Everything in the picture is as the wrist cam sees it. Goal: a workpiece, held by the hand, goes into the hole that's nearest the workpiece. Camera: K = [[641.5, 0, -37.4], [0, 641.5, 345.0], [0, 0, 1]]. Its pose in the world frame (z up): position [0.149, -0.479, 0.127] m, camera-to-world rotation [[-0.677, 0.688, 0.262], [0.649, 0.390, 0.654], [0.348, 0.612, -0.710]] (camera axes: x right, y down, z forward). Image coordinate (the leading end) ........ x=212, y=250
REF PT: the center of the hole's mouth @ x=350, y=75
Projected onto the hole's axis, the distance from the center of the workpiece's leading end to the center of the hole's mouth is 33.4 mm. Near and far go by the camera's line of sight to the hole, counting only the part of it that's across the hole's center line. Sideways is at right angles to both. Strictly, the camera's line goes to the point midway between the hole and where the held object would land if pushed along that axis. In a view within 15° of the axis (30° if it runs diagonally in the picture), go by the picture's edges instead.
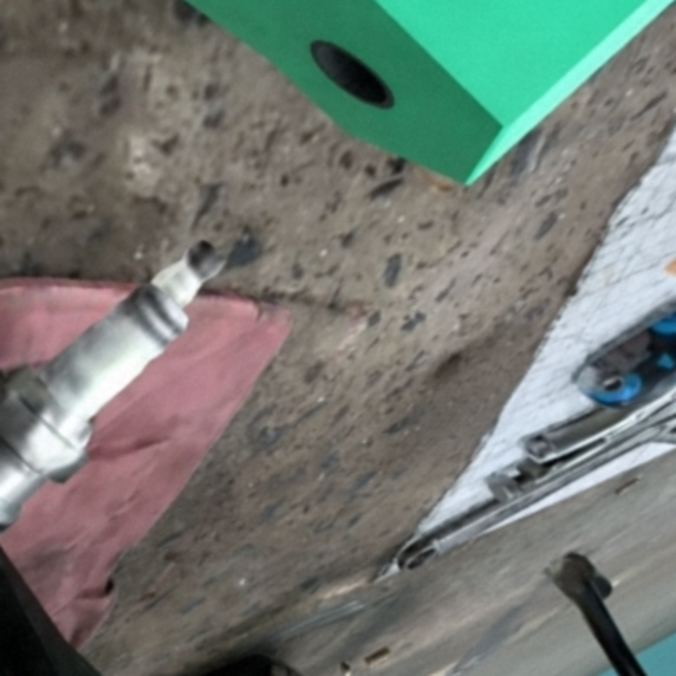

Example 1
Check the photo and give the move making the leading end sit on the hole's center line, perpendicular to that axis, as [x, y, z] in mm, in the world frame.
[-0.2, 2.4, -6.9]
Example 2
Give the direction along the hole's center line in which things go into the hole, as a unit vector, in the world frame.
[-1.00, -0.07, 0.00]
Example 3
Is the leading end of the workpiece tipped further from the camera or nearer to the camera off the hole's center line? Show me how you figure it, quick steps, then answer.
If it were straight, the workpiece would be seen about 88° from end-on
It's seen about 77° from end-on
Its tail end leans 88 - 77 = 11° nearer to the camera, so its leading end points further from the camera
So: further
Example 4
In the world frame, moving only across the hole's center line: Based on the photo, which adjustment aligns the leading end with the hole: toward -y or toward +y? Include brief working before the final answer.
Move to the right ≈ -3.9 mm, along [-0.04, 0.63, 0.78]
Move further from the camera ≈ 6.2 mm, along [-0.05, 0.78, -0.63]
y: -3.9 × 0.63 + 6.2 × 0.78 = 2.4 mm
So: +y
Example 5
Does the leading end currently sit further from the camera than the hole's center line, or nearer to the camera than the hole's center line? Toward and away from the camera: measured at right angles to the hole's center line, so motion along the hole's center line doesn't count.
nearer
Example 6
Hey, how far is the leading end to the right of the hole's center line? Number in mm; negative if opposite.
3.9
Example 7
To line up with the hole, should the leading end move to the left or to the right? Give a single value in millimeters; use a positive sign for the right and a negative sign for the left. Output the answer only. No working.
-3.9
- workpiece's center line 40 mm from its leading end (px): x=40, y=421
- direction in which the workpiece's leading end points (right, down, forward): [0.69, -0.71, -0.12]
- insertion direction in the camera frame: [0.63, -0.71, -0.30]
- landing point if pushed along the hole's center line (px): x=382, y=79
